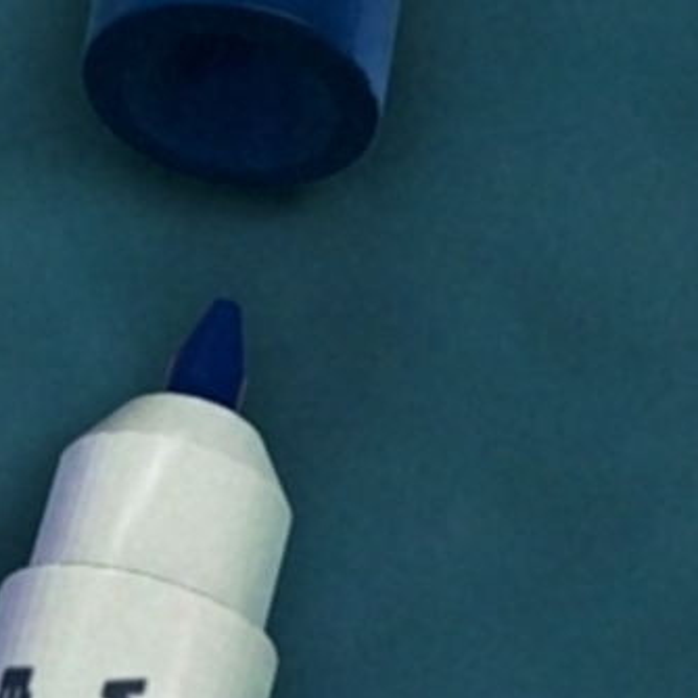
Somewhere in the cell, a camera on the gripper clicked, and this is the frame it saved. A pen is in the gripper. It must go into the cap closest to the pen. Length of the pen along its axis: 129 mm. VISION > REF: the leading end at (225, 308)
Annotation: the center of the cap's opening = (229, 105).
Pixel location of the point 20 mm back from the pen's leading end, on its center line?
(139, 624)
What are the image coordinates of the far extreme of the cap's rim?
(219, 165)
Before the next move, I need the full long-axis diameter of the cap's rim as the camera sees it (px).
218 px
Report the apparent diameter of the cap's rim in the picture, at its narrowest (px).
128 px
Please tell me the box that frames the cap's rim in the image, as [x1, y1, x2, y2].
[122, 34, 336, 169]
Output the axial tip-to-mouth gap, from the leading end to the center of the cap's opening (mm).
17 mm
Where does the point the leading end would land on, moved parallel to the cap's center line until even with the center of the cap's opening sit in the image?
(273, 44)
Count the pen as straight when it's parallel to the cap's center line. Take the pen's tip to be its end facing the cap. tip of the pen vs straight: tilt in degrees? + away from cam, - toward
+3°
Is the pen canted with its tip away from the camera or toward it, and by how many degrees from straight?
Tip away from the camera, 3°
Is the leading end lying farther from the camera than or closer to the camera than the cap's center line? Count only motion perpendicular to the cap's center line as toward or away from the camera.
Closer
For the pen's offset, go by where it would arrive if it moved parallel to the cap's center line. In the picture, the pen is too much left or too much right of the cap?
Too much right
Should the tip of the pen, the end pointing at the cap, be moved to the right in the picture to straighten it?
No
